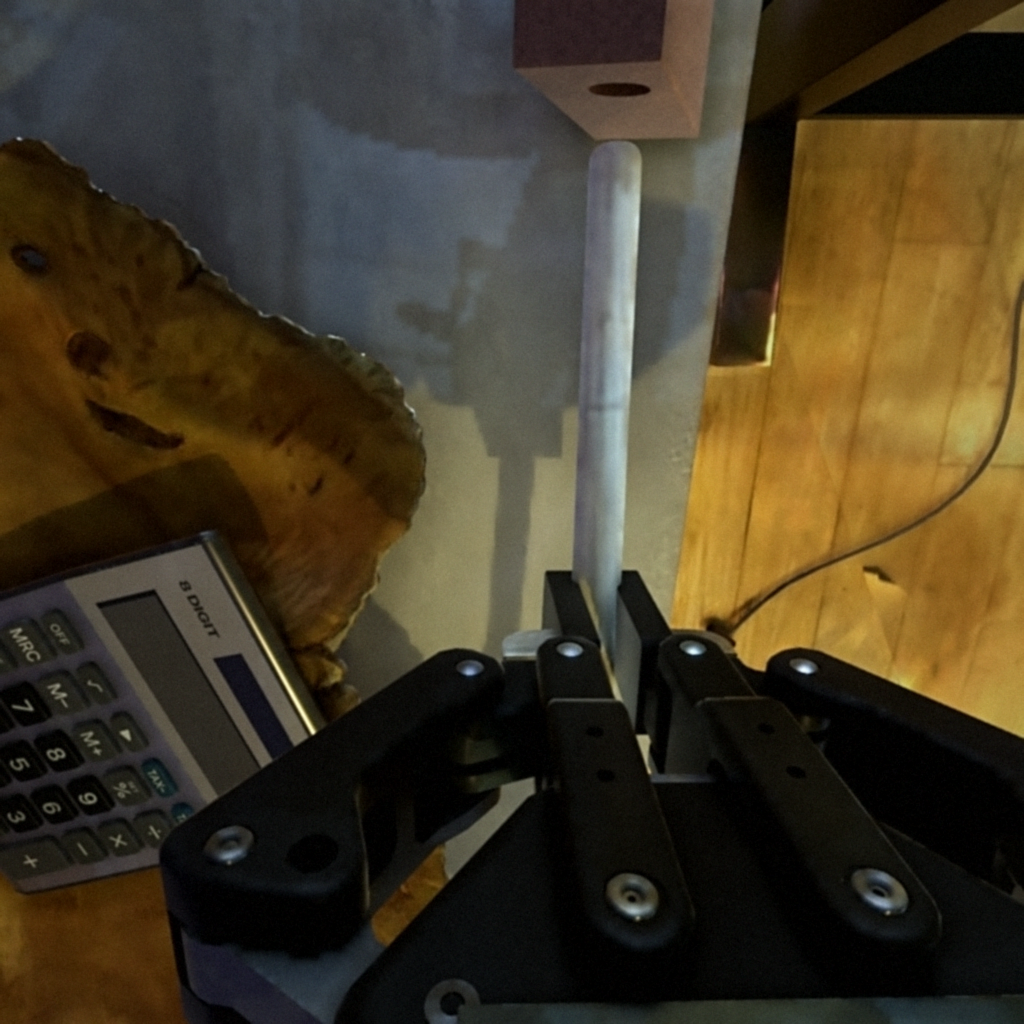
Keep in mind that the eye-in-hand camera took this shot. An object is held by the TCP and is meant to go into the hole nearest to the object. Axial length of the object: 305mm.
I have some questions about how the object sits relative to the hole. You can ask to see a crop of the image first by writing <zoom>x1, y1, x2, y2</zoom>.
<zoom>450, 50, 730, 330</zoom>
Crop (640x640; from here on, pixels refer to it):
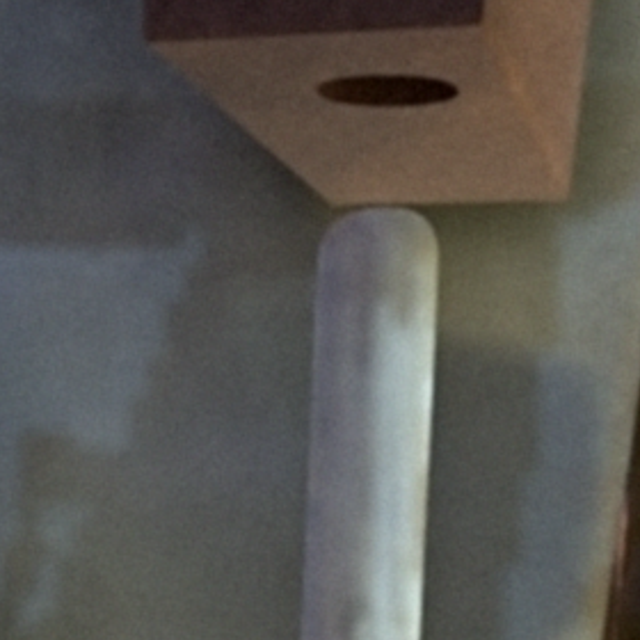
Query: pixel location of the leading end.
(380, 212)
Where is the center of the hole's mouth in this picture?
(386, 91)
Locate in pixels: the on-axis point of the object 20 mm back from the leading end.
(371, 436)
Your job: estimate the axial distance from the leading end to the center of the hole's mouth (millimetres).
11
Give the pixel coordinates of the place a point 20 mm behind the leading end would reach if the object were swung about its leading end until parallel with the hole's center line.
(361, 441)
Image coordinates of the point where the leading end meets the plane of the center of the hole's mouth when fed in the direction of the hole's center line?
(390, 84)
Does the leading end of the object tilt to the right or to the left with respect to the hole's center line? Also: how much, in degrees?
3° left
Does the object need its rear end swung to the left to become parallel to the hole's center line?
yes
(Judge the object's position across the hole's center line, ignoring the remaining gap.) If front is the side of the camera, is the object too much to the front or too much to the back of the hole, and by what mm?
Too much to the front, 2 mm.
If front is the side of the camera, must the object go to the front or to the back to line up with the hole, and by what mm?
To the back, 2 mm.
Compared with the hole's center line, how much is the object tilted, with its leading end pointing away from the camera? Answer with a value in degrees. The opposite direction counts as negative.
9
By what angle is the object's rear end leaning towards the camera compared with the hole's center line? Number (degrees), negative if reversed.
9
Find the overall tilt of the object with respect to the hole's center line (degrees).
10
